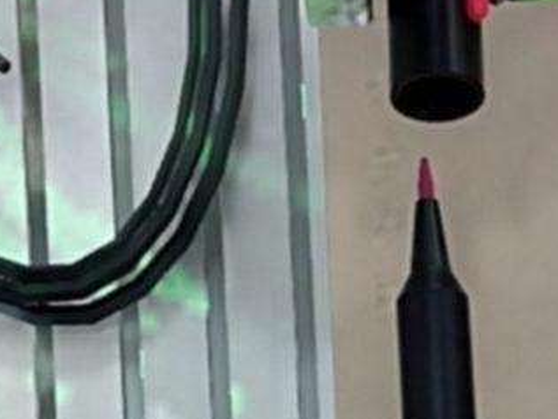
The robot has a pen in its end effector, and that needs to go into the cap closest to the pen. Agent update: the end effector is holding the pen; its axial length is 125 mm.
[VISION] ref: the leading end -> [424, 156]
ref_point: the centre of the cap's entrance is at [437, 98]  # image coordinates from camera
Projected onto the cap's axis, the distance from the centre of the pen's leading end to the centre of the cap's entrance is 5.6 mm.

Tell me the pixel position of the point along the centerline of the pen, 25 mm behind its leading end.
[437, 380]
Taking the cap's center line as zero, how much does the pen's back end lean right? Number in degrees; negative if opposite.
1
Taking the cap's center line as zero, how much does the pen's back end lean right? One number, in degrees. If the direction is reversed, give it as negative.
1
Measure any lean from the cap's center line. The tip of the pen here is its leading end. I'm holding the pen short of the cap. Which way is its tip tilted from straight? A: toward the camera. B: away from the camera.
A
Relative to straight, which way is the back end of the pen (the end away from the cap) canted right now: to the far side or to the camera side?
Far side
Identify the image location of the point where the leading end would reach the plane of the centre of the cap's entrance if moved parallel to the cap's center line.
[422, 107]
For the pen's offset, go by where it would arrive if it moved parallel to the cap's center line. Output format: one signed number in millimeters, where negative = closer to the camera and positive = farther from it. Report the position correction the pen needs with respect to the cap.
-1.9
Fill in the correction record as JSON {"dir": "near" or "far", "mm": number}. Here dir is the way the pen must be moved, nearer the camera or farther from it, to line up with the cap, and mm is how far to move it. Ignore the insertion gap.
{"dir": "near", "mm": 1.9}
